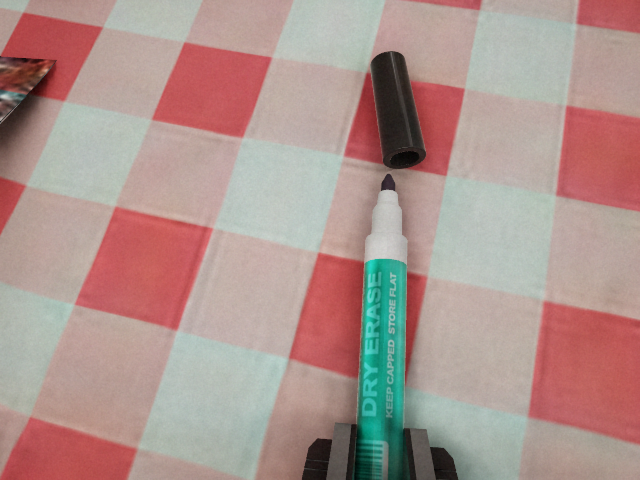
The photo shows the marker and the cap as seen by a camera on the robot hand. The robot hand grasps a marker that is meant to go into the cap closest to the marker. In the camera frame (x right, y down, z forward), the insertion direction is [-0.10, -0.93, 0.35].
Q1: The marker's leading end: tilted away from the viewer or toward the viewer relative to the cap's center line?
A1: Away
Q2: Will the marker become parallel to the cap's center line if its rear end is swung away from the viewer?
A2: Yes
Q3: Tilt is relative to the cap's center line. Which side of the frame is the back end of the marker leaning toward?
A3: Left
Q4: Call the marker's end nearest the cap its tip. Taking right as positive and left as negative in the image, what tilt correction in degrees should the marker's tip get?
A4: -9.7°
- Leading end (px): [388, 174]
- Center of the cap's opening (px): [404, 158]
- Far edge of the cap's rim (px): [405, 165]
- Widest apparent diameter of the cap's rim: 30 px
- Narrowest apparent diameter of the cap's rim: 14 px
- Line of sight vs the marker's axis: 60.8°
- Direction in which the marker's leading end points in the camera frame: [0.08, -0.92, 0.38]
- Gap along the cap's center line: 5.4 mm
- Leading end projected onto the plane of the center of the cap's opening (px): [386, 161]
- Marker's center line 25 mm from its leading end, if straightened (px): [398, 236]
